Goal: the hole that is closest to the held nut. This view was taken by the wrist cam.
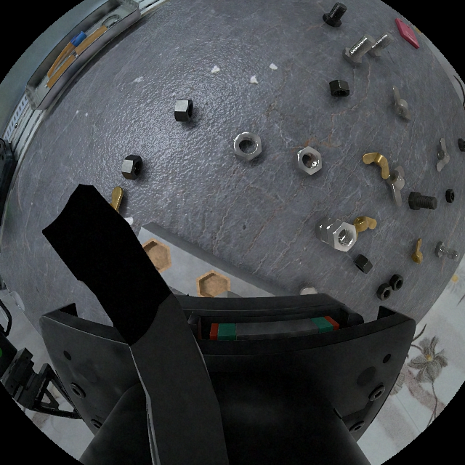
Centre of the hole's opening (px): (213, 287)
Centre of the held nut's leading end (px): (228, 305)
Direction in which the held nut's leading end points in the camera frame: [-0.01, -0.18, 0.98]
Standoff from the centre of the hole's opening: 30.3 mm
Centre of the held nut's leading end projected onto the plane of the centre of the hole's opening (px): (228, 286)
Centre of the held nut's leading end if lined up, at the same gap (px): (210, 306)
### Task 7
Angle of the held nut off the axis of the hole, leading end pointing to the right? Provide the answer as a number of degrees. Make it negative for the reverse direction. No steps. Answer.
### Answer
-0.1
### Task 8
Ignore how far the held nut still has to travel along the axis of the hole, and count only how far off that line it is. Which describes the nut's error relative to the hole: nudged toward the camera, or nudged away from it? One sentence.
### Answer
It's nudged toward the camera.
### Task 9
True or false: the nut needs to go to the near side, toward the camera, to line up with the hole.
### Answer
False
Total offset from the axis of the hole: 13.5 mm
